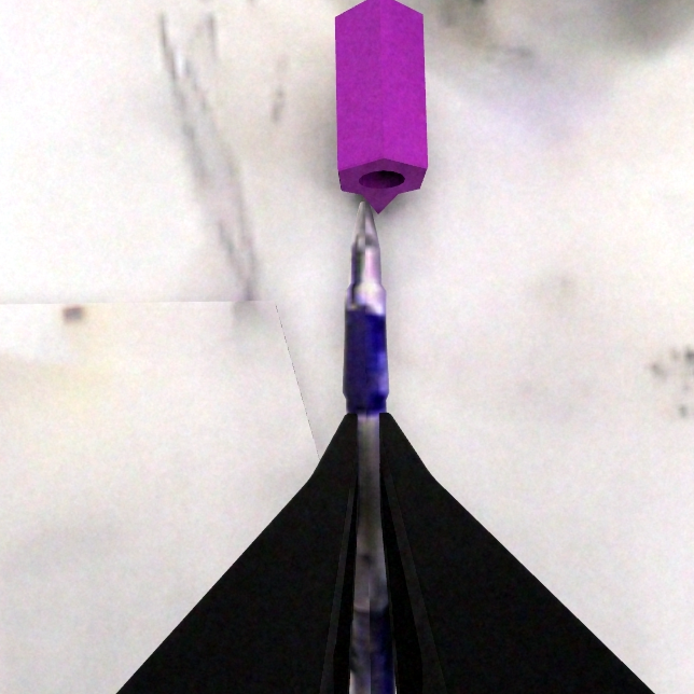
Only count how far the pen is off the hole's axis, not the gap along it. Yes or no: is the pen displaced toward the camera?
No
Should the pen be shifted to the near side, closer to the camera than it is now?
Yes
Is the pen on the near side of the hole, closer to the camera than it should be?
No
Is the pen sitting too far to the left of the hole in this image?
Yes
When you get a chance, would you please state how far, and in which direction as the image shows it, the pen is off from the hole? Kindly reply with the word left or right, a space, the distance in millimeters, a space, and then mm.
left 5.1 mm
